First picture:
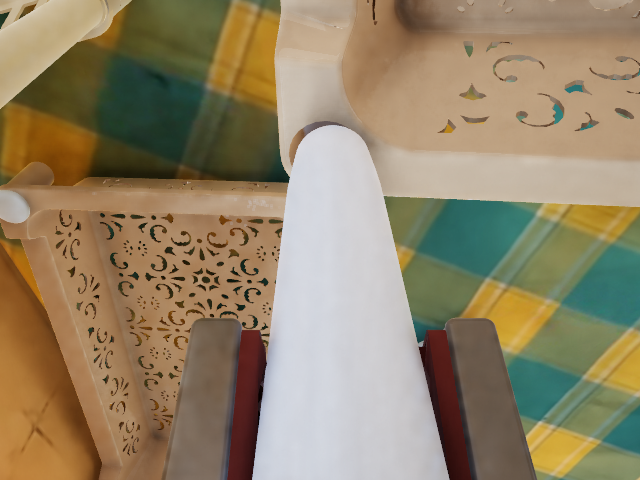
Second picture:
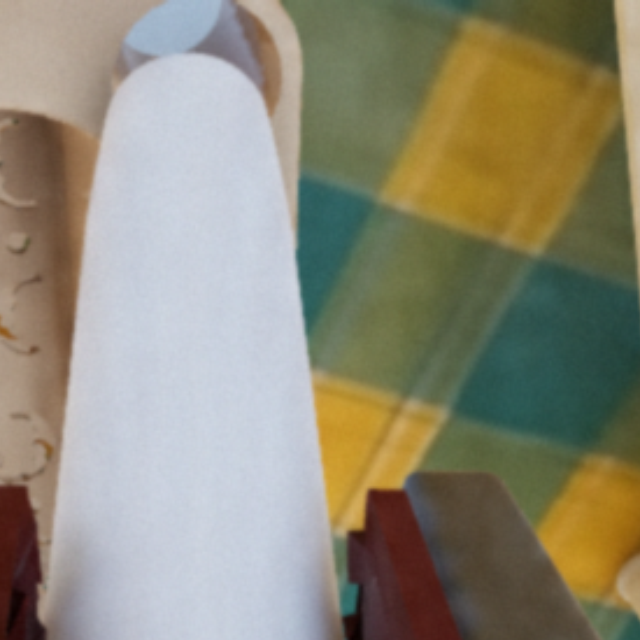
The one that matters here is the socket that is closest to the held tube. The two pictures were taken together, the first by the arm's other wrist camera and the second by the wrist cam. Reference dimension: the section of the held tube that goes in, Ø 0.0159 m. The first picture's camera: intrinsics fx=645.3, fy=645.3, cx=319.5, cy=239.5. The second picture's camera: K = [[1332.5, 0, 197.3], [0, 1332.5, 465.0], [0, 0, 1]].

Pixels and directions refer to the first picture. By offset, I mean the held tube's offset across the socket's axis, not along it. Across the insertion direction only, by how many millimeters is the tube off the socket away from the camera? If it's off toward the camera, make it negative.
-2.5 mm

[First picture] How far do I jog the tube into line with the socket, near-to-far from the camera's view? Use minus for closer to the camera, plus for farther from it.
+2.5 mm

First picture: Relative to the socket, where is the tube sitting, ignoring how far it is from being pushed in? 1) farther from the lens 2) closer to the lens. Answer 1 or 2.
2

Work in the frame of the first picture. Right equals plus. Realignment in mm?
-1.3 mm

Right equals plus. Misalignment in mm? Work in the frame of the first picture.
1.3 mm

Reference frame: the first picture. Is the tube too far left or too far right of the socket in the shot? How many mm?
Right, 1.3 mm

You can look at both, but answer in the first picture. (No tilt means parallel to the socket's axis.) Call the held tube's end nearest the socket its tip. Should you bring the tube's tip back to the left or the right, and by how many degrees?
The right, 4.7°

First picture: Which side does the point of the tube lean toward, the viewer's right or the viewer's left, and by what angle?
The viewer's left, 4.7°

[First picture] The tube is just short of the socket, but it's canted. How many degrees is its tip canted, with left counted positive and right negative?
+4.7°

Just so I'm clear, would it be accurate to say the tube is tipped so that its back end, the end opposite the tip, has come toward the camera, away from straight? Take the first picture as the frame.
Yes

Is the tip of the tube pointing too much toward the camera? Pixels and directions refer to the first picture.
No

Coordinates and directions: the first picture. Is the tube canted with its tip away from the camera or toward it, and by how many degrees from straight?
Tip away from the camera, 8.9°
